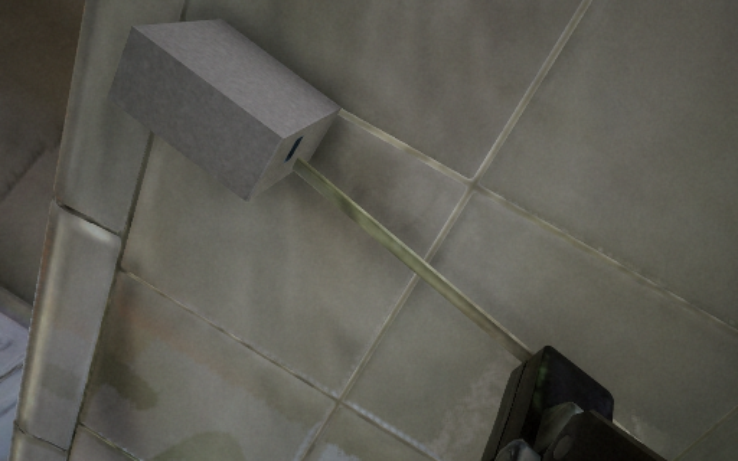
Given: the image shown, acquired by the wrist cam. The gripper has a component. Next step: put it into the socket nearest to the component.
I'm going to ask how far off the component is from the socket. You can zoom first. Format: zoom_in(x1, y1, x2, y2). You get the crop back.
zoom_in(220, 60, 380, 220)
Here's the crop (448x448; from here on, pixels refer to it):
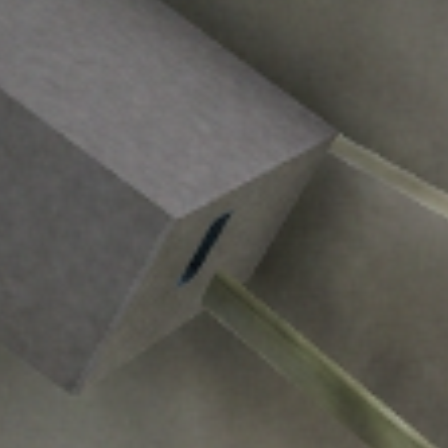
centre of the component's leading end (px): (210,286)
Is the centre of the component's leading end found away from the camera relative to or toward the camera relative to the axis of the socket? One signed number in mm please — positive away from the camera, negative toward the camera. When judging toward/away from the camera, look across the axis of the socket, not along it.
-2.6
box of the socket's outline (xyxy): [175, 210, 233, 288]
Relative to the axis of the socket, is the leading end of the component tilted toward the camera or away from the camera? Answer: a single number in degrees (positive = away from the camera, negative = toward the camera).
4.8
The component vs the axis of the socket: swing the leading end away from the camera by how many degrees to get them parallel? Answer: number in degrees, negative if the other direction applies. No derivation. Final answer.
-4.8
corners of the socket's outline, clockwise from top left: (213,221), (233,210), (195,275), (175,288)
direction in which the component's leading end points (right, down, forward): [-0.76, -0.64, 0.10]
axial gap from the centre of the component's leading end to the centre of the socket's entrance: 3.3 mm
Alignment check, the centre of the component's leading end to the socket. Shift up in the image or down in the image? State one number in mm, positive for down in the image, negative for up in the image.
-2.7
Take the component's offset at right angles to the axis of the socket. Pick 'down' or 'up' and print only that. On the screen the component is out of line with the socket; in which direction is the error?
down
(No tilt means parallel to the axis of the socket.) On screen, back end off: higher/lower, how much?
Lower, 3.2°
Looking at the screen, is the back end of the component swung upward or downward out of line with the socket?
downward
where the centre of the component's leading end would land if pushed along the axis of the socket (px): (184,267)
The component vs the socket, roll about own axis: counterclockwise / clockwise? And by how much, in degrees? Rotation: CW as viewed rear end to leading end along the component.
Unclear from this view: somewhere between 10.0° clockwise and 27.0° counterclockwise. I'd look again from closer, or from another side.
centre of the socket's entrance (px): (204,249)
